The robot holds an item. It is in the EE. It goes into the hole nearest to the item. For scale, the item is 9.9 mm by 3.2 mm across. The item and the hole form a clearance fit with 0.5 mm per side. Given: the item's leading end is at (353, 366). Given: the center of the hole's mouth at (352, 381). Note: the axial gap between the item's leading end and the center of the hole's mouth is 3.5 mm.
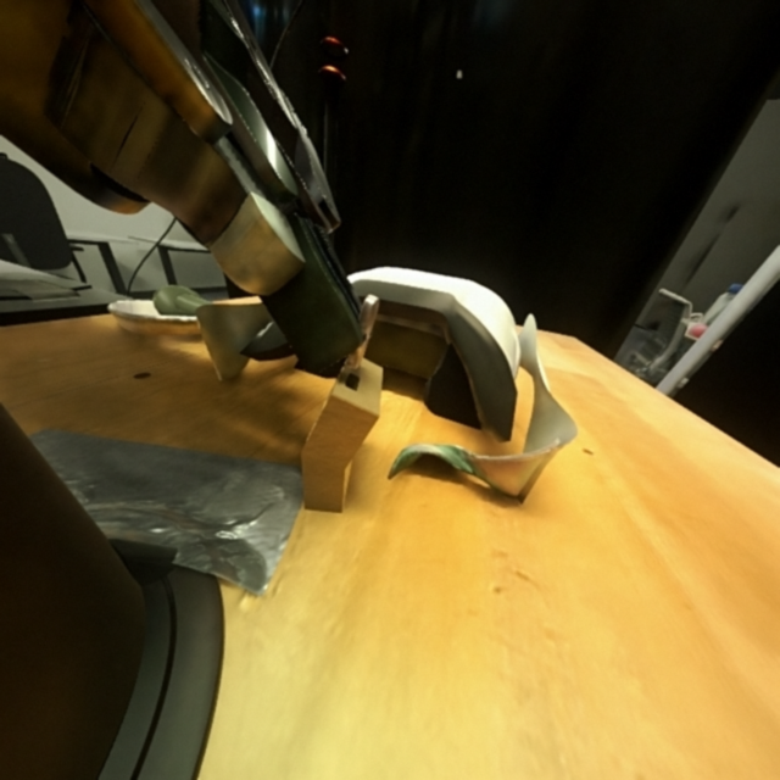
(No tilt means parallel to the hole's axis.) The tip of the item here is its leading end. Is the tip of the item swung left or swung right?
It's swung right.
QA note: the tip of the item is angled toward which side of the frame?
Right
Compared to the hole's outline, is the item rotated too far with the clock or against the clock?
with
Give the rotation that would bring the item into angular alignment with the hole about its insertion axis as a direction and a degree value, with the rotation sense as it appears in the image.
anticlockwise 9.9 deg
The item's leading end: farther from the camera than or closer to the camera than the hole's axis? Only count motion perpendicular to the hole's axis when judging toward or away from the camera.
Farther
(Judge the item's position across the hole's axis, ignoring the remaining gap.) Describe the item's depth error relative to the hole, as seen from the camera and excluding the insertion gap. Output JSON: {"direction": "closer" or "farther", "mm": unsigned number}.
{"direction": "farther", "mm": 3.2}
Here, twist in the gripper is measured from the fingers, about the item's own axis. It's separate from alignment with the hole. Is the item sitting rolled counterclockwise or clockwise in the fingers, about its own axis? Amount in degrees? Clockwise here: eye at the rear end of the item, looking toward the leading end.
1.1 degrees clockwise
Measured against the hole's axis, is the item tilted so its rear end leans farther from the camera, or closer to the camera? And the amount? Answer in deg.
1.1 degrees farther
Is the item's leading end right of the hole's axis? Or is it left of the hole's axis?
Left
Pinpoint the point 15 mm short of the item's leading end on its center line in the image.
(365, 325)
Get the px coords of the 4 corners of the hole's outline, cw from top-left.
(349, 372), (360, 377), (356, 391), (344, 385)
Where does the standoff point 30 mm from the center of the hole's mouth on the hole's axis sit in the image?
(397, 300)
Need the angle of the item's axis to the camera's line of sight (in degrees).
68.6
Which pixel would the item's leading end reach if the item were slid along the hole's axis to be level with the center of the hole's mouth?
(348, 374)
